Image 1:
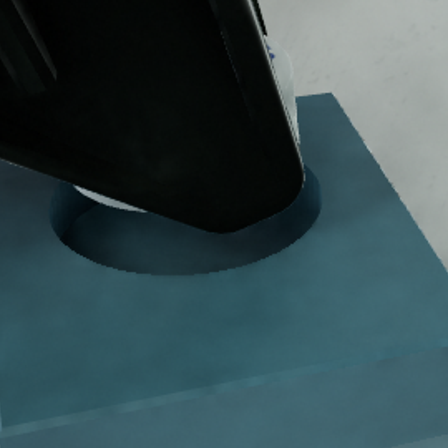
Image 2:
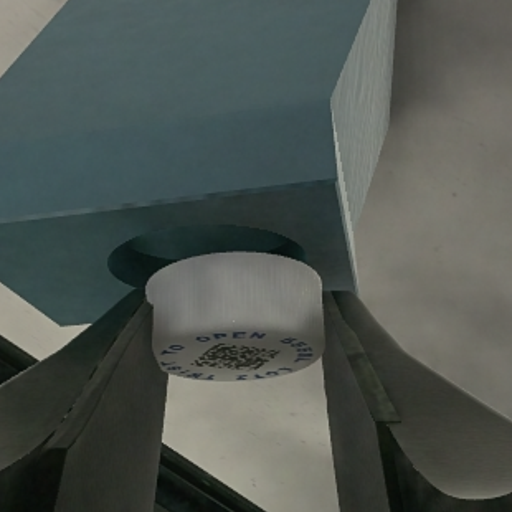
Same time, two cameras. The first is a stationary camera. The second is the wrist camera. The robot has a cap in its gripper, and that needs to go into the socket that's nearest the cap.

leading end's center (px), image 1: (183, 151)
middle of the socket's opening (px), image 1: (188, 198)
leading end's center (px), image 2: (233, 288)
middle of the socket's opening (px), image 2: (207, 264)
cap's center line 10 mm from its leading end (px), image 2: (235, 343)
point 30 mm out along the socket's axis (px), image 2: (211, 438)
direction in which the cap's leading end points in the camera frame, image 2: [-0.03, -0.90, 0.44]
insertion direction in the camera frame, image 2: [-0.04, -0.92, 0.40]
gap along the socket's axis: 4.7 mm
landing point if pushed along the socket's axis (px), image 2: (232, 263)
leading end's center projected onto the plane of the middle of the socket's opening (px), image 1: (185, 181)
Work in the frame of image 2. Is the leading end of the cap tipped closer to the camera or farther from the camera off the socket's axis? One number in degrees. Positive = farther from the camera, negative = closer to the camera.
3
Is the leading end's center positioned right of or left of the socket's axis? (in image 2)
right
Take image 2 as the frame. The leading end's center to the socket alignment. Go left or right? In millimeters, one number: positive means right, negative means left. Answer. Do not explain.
-4.4
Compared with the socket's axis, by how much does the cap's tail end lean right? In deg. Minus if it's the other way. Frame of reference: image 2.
0
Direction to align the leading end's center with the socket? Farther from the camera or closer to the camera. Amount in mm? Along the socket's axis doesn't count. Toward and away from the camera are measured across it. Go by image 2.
0.4 mm farther
